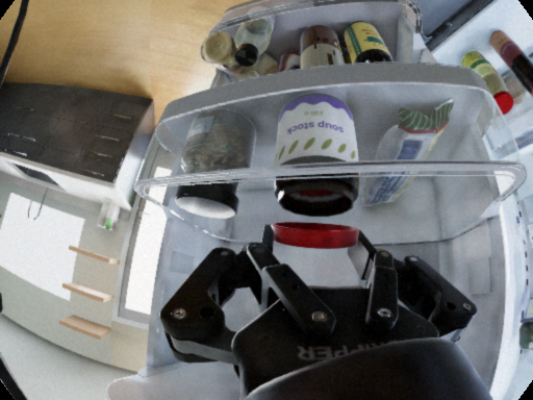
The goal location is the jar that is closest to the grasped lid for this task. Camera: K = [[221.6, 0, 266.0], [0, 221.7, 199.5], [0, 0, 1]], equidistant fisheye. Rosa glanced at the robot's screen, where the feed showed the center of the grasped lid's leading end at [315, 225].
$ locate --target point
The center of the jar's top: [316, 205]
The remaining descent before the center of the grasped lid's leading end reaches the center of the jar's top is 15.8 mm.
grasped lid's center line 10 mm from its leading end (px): [314, 239]
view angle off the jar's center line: 69.3 degrees
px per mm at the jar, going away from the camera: 0.5
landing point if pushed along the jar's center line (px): [316, 205]
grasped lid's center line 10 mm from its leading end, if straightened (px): [314, 239]
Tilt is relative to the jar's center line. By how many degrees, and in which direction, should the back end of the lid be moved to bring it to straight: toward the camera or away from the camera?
20.3°, toward the camera
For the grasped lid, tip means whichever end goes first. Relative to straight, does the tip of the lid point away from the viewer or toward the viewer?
toward
